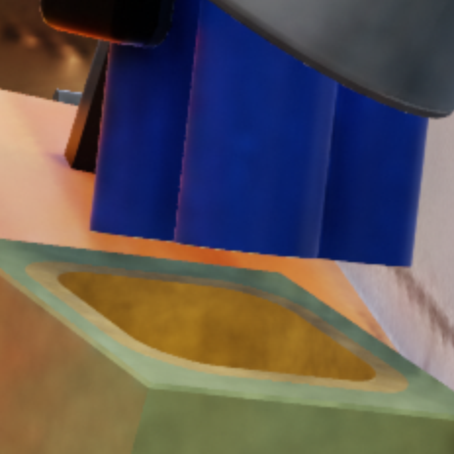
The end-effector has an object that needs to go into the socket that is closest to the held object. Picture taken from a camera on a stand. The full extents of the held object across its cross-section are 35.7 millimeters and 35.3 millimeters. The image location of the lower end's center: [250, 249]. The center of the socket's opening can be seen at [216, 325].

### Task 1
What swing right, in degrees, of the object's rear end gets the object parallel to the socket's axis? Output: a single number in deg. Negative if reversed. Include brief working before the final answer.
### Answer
Lower end at [250, 249]
20 mm back along its center line: [267, 99]
If it were straight, that would be at [289, 106]
The difference has a component of 23.2 px left
At about 7.58 px/mm, that's 23.2 / 7.58 = 3.1 mm
Its rear end leans asin(3.1 / 20) = 9° that way, so its lower end points right
Answer: 9
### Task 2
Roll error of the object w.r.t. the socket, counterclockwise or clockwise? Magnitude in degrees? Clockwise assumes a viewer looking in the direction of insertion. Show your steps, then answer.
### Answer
Across its lower end, its midline runs from [148, 240] to [347, 258]
Matched to the socket, that would run from [135, 238] to [361, 260]
So it's rolled about 10° counterclockwise
Answer: 10° counterclockwise
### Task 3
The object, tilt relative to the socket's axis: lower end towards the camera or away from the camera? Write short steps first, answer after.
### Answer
If it were straight, the object would be seen about 77° from end-on
It's seen about 89° from end-on
Its rear end leans 89 - 77 = 12° away from the camera, so its lower end points towards the camera
Answer: towards
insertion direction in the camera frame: [-0.25, 0.94, 0.25]
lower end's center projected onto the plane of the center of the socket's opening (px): [227, 331]
